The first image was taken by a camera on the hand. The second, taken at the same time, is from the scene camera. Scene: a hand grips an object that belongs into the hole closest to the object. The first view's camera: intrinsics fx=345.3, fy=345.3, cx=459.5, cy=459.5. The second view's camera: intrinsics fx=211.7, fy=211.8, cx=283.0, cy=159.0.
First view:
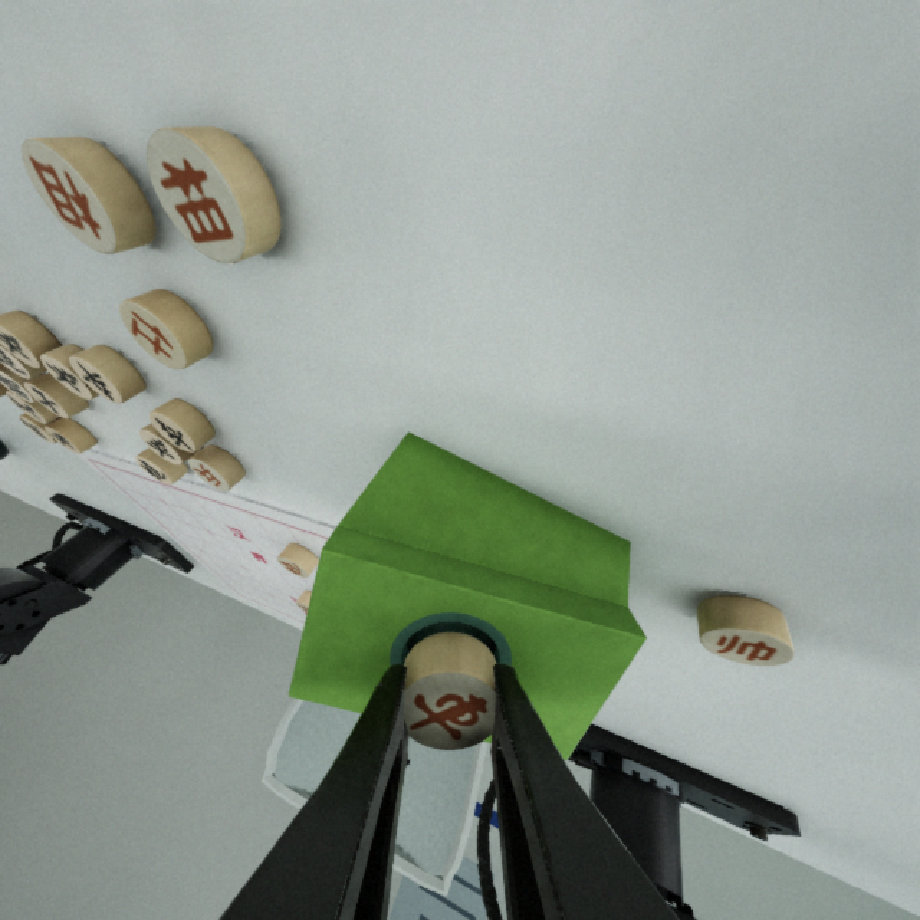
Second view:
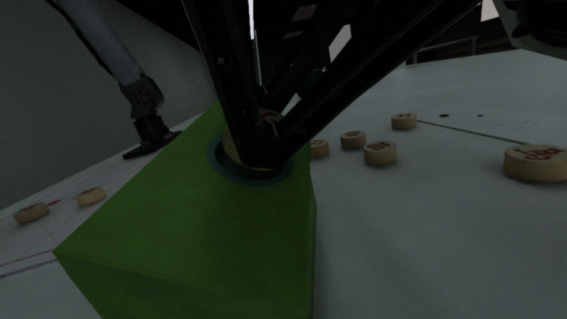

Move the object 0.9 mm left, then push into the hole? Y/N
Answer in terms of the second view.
No. Tilt the object's rear end 3 deg left, pivoting on its leading end. Then make that move, and push it straight in.
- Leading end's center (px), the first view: (450, 667)
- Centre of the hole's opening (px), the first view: (450, 661)
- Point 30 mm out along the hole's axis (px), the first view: (445, 796)
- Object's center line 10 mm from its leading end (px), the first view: (449, 703)
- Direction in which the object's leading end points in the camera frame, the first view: [-0.01, -0.29, 0.96]
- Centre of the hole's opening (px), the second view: (251, 155)
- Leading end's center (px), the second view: (255, 149)
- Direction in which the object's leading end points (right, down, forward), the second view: [-0.31, 0.76, 0.57]
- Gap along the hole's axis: 2.8 mm
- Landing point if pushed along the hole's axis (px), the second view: (254, 155)
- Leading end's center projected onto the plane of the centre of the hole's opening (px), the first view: (450, 658)
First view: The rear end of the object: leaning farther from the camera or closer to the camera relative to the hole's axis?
Closer
